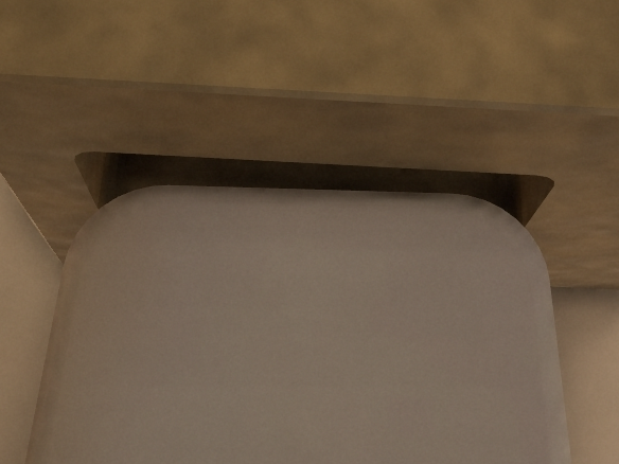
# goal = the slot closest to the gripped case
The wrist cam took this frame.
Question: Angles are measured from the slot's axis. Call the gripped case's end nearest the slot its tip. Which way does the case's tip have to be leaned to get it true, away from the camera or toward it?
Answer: Toward
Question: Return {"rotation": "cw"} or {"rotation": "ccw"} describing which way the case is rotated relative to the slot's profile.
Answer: {"rotation": "ccw"}
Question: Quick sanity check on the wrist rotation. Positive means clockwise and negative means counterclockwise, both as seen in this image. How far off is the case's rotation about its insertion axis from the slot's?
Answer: -1.6°
